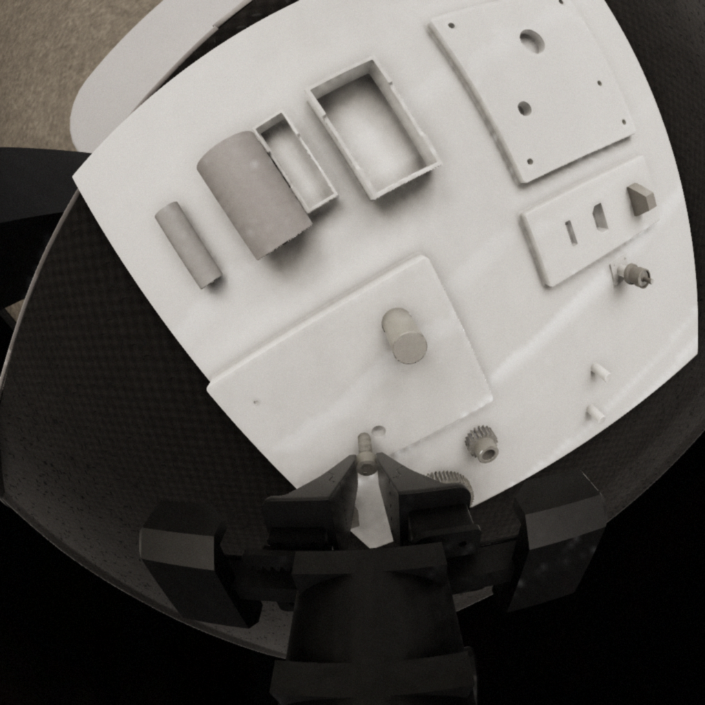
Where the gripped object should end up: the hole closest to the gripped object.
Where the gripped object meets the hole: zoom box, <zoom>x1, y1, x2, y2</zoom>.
<zoom>310, 410, 410, 510</zoom>
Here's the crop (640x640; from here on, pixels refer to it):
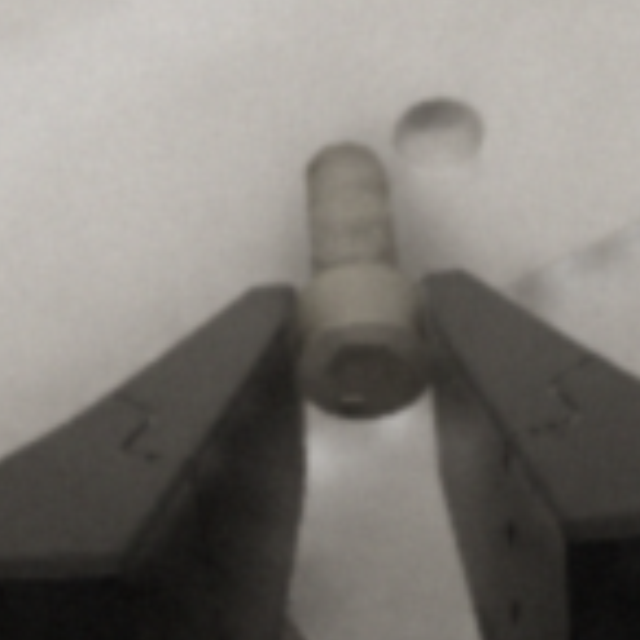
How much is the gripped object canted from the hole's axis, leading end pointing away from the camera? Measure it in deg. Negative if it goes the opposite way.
-1
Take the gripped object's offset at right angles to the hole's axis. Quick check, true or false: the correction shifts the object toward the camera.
True
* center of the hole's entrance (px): [438, 136]
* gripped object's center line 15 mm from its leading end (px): [355, 273]
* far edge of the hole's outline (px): [443, 171]
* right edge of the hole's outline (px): [483, 129]
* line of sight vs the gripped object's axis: 39°
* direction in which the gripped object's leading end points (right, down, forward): [-0.04, -0.42, 0.91]
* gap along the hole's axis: 1 mm
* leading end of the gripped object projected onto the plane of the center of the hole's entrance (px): [344, 165]
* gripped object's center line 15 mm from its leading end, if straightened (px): [357, 271]
